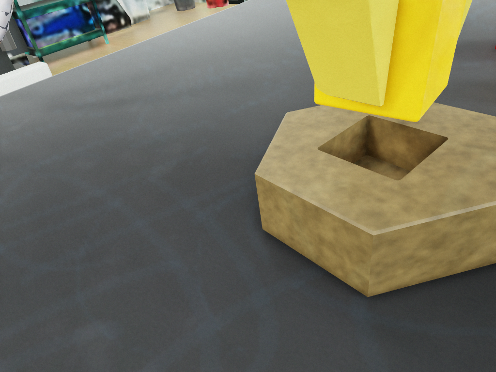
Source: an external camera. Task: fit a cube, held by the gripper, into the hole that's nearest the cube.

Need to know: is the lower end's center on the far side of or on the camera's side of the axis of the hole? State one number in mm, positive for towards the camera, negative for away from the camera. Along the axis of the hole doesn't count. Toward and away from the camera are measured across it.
+4
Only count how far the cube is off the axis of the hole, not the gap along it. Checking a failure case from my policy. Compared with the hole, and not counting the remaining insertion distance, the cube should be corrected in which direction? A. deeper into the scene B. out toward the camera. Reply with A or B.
A
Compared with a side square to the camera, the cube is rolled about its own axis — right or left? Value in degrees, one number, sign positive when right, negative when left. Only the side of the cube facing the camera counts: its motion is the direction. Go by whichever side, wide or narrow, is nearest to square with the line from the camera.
-17.8
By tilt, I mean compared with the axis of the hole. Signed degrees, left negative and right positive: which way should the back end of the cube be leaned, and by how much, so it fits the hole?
-2.2°
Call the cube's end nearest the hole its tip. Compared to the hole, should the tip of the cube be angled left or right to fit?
Right.
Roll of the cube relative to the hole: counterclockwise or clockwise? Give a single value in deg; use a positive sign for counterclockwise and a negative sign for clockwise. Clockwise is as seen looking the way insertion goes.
+11.9
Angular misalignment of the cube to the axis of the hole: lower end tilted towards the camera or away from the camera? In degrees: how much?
towards, 3.0°
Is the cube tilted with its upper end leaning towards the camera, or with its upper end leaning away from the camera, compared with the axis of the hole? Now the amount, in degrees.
away, 3.0°
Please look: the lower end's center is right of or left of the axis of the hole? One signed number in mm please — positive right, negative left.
-1
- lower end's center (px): [381, 95]
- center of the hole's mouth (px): [381, 143]
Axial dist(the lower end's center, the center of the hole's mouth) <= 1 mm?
no
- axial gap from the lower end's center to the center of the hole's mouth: 19 mm
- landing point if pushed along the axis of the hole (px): [376, 148]
